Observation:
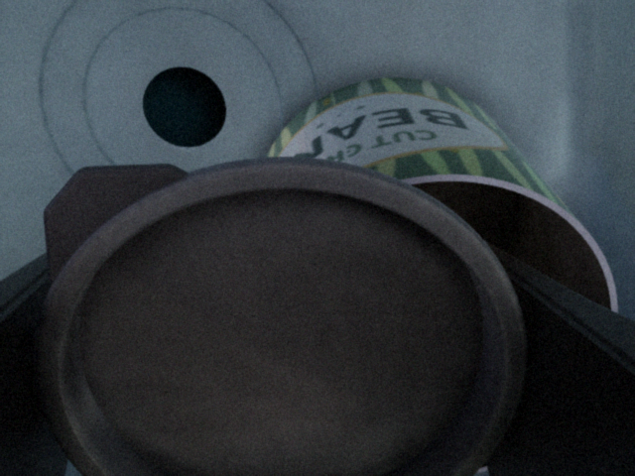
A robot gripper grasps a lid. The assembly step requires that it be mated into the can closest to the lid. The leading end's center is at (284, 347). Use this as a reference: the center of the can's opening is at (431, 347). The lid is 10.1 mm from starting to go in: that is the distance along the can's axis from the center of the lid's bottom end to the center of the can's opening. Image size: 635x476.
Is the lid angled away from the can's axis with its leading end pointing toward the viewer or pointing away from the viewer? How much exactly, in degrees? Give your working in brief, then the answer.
Leading end at (284, 347)
10 mm back along its center line: (285, 393)
If it were straight, that would be at (284, 391)
The difference has a component of 1.1 px away from the viewer
At about 5.95 px/mm, that's 1.1 / 5.95 = 0.2 mm
Its rear end leans asin(0.2 / 10) = 1° that way, so its leading end points toward the viewer
Answer: toward, 1 degree

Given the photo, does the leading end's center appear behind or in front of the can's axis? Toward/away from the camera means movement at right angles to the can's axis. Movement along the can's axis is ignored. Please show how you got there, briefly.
Leading end at (284, 347), can at (431, 347)
Gap along the axis ≈ 10.1 mm
Pushed straight in, it lands at (283, 309)
Its miss has a component of 62.1 px toward the viewer
Scale that way ≈ 5.1 px/mm
Offset = 62.1 / 5.1 = 12.2 mm
Answer: in front

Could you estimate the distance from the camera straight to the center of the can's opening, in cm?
12.0 cm

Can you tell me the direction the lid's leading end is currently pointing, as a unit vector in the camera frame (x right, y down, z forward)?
[-0.05, -0.48, 0.88]

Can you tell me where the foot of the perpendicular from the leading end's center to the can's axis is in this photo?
(444, 386)
